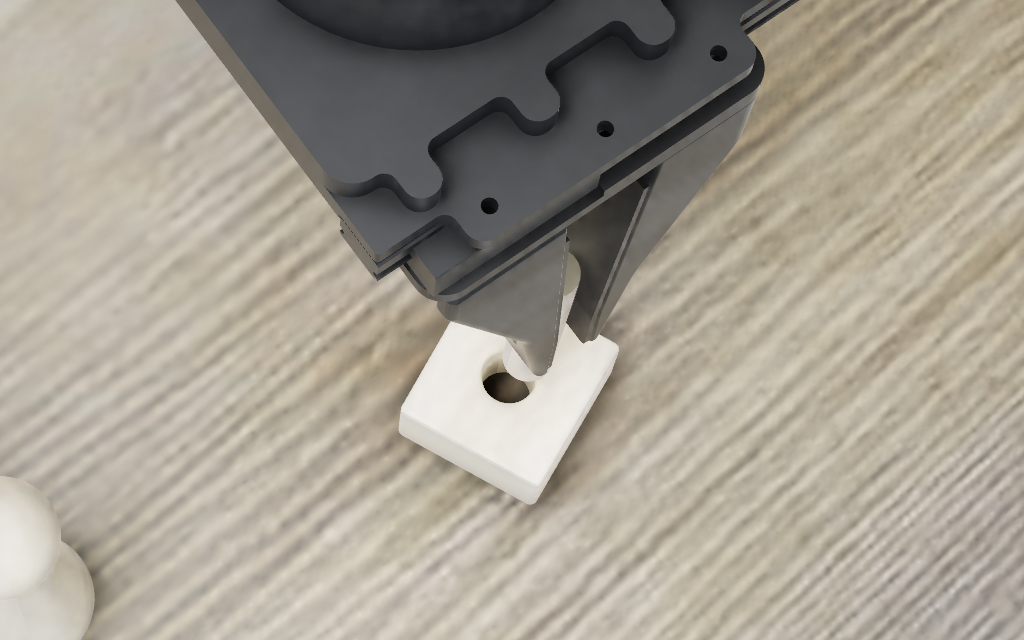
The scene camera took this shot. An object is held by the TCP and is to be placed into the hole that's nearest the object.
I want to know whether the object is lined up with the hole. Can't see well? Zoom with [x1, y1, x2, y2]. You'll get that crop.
[470, 320, 610, 460]
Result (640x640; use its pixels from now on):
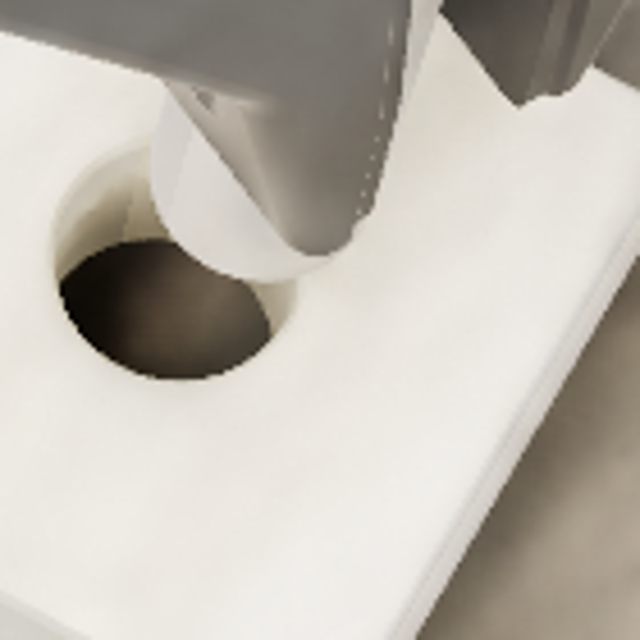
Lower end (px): (263, 175)
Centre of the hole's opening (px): (178, 255)
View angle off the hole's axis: 16°
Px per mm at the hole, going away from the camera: 24.8
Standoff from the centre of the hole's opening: 9 mm
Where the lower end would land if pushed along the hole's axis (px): (247, 235)
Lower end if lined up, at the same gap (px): (193, 196)

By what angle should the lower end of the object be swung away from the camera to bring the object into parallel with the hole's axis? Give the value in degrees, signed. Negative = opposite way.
1

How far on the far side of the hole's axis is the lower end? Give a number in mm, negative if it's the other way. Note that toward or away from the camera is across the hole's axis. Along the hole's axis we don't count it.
1

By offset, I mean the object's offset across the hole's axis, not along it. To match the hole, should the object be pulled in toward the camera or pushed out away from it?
Pulled in

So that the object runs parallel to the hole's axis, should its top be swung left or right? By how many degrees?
0°
